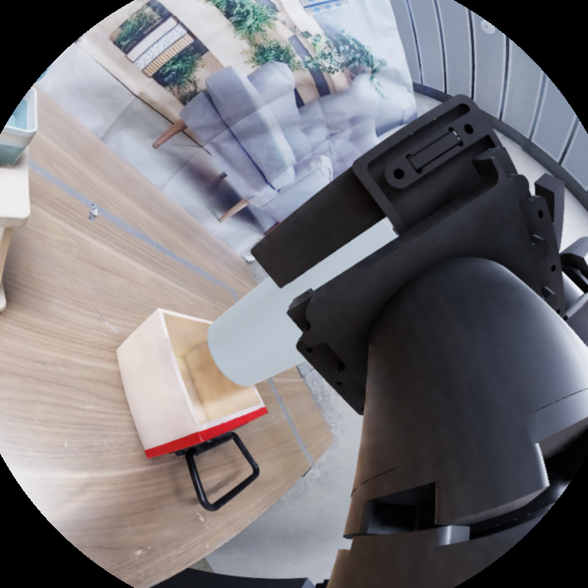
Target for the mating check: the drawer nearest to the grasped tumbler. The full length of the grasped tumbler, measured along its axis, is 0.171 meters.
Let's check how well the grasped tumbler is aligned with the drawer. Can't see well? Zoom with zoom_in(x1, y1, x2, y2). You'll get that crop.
zoom_in(120, 250, 340, 470)
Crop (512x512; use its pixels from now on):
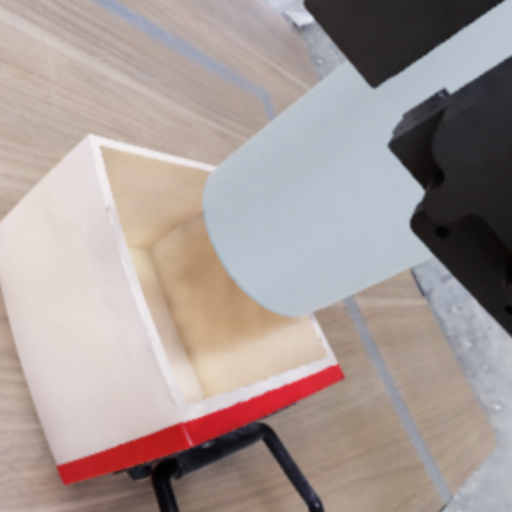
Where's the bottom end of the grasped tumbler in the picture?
[264, 239]
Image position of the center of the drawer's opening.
[221, 266]
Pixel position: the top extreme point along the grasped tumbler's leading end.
[220, 166]
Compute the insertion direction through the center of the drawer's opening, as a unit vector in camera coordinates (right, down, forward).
[-0.83, 0.54, 0.15]
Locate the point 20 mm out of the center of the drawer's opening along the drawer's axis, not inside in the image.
[254, 246]
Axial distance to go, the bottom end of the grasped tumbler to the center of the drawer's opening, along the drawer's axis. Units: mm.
23.1 mm
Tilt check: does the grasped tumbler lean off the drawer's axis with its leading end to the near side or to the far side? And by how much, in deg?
4° to the far side
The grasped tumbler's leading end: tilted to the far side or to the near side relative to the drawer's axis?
Far side
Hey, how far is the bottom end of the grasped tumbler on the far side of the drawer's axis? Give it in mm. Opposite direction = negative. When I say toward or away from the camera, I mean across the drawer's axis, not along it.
5.3
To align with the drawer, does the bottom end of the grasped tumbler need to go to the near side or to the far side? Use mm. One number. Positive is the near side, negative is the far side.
5.3
